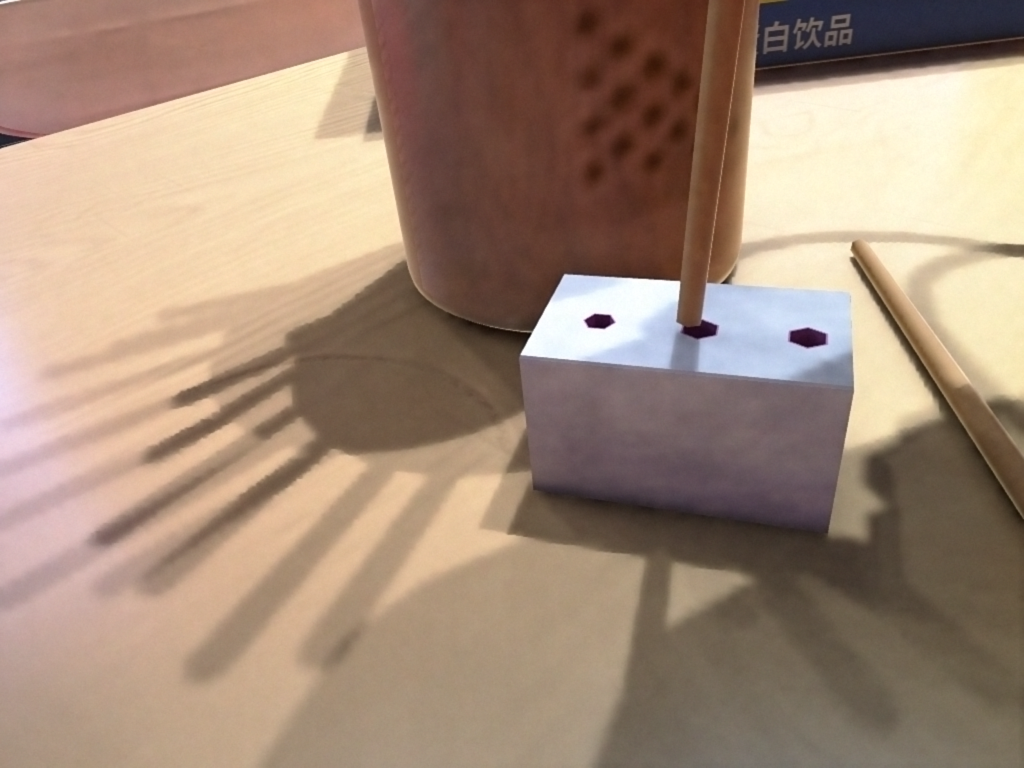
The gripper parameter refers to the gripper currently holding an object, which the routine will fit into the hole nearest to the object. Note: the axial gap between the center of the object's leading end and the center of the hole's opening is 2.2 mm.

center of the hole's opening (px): (699, 329)
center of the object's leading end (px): (689, 320)
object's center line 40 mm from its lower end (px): (717, 85)
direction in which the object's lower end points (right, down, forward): [0.02, 0.83, 0.56]
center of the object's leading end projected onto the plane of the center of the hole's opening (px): (688, 331)
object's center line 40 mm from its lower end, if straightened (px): (697, 87)
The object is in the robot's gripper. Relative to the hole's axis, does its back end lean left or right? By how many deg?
right, 4 deg
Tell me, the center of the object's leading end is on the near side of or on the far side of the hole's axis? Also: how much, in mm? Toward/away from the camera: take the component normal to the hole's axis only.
near side, 0.9 mm
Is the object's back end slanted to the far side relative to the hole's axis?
yes
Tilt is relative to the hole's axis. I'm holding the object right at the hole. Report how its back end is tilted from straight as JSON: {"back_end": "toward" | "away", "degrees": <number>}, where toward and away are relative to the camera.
{"back_end": "away", "degrees": 2}
